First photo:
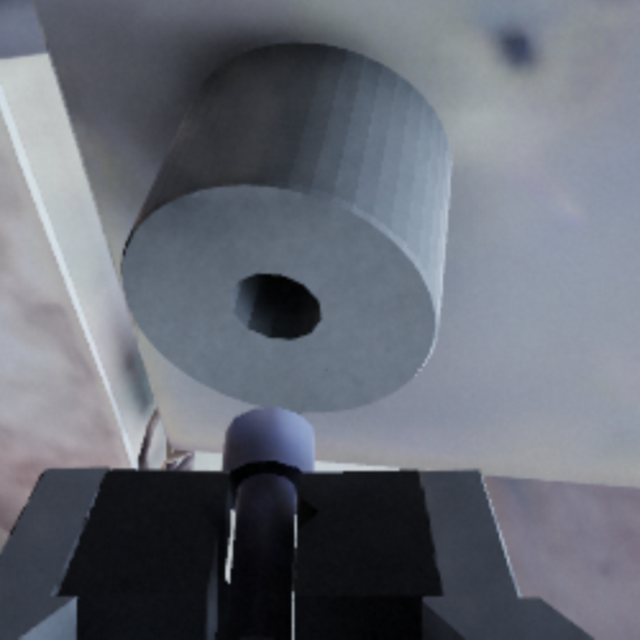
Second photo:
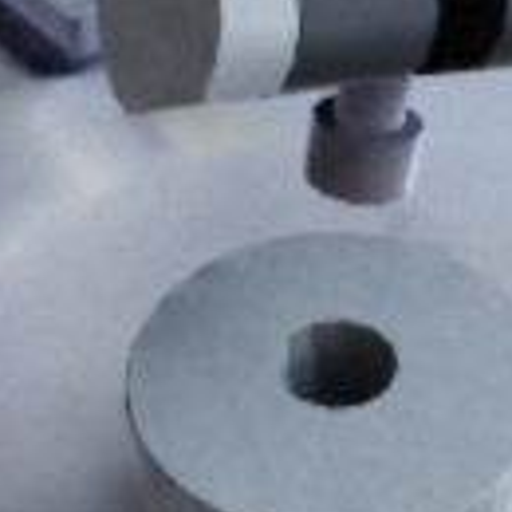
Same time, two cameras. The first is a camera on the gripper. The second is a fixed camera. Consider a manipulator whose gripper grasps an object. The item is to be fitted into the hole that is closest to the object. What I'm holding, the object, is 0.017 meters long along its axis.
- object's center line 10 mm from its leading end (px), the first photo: (263, 556)
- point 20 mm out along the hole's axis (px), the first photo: (224, 499)
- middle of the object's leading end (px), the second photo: (357, 177)

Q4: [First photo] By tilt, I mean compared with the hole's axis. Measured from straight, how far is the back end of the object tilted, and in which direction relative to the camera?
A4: 3°, toward the camera
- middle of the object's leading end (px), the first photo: (270, 437)

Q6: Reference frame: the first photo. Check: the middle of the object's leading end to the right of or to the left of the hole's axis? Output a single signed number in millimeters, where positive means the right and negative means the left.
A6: 2.6

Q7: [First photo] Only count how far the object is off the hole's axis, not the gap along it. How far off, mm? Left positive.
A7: -2.6 mm

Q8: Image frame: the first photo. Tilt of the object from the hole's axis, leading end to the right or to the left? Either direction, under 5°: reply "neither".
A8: left
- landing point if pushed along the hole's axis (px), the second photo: (352, 331)
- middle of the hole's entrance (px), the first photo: (275, 307)
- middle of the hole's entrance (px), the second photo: (336, 362)

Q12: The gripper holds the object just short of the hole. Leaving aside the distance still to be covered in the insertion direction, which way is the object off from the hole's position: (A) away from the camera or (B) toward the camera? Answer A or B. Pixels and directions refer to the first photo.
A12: B
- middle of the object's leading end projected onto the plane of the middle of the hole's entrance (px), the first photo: (303, 296)
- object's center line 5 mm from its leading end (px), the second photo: (368, 115)
